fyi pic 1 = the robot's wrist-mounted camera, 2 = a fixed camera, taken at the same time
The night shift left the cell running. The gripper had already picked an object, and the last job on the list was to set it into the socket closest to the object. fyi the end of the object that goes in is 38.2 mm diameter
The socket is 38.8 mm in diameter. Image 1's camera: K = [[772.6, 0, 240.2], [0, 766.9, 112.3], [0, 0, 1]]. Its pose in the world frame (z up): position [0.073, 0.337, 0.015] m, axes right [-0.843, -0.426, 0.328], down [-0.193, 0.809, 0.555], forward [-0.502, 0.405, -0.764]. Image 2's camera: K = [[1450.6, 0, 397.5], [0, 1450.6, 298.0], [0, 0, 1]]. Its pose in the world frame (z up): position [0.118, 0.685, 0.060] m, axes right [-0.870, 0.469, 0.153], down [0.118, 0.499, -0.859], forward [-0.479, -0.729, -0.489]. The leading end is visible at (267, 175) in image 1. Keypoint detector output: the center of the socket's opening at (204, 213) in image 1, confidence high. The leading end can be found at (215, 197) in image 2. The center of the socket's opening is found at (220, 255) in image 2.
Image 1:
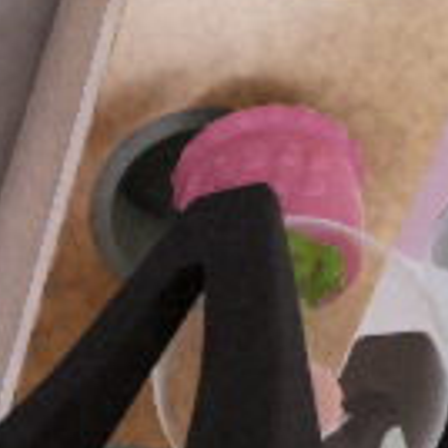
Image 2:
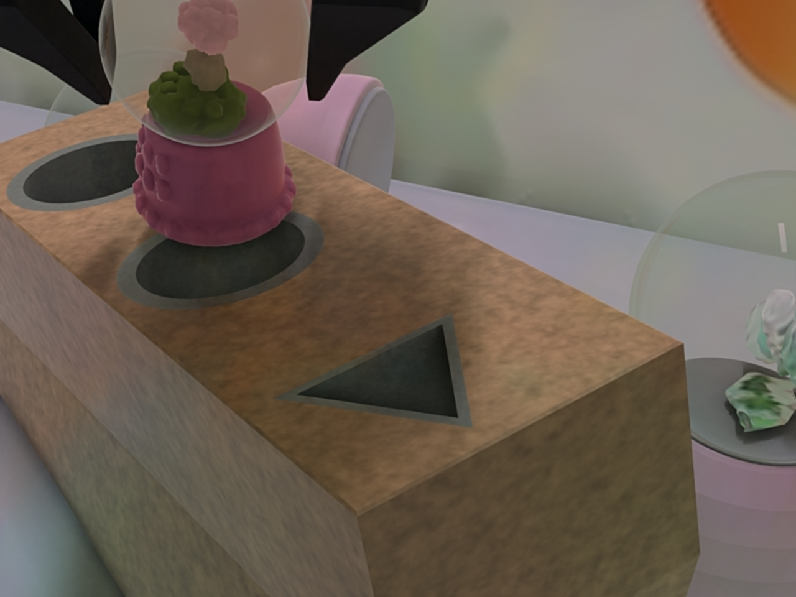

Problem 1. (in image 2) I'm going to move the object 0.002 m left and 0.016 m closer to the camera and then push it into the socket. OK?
No. Swing the object's rear end 8° left and 16° farther from the camera, pivoting on its leading end. Then make that move, and slide it straight in.

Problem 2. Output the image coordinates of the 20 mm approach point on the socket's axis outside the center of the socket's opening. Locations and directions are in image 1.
(216, 264)

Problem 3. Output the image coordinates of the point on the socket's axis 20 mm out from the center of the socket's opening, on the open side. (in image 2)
(200, 175)

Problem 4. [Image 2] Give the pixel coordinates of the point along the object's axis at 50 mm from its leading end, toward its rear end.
(204, 11)

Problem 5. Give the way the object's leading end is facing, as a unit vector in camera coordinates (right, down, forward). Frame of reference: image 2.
[-0.04, 0.74, 0.68]

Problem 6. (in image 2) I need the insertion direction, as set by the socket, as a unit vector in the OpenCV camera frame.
[0.16, 0.86, 0.48]

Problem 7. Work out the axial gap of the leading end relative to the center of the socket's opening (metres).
0.007 m

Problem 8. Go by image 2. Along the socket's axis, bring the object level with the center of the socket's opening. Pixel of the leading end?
(221, 224)

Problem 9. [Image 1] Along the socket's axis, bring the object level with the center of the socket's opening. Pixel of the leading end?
(261, 160)

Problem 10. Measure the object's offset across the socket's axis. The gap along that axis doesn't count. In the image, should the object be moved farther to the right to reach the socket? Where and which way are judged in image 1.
No

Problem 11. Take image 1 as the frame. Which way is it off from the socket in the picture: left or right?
Right
